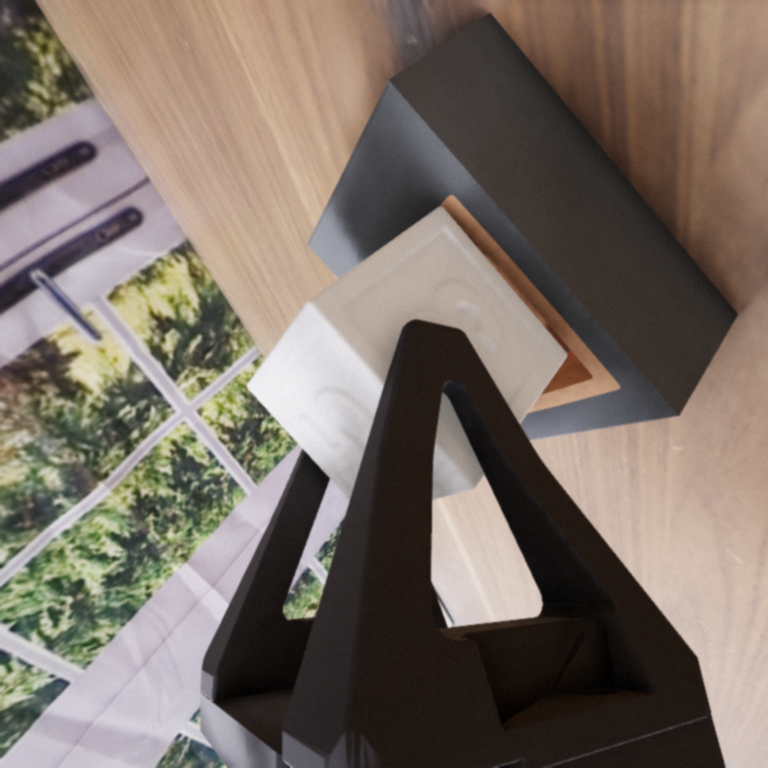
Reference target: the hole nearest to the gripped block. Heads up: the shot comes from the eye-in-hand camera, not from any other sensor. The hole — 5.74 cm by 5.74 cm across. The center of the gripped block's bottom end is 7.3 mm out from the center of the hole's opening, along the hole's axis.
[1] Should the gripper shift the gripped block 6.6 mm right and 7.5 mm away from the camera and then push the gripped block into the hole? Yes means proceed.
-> No. Tilt the gripped block's tail end 11° away from the camera, pivoting on its leading end. Then make that move, and guide it straight in.
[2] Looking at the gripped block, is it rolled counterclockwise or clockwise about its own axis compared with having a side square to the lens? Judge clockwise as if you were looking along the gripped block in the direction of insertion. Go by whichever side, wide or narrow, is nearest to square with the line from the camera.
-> Clockwise
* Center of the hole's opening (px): (471, 332)
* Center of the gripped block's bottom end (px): (451, 322)
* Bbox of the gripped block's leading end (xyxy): [358, 202, 570, 410]
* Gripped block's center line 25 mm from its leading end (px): (403, 369)
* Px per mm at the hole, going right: 3.2
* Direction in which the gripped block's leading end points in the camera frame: [0.59, -0.58, 0.57]
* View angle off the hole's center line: 55°
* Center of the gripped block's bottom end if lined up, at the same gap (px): (457, 347)
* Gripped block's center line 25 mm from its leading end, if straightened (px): (398, 377)
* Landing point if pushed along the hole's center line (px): (464, 307)
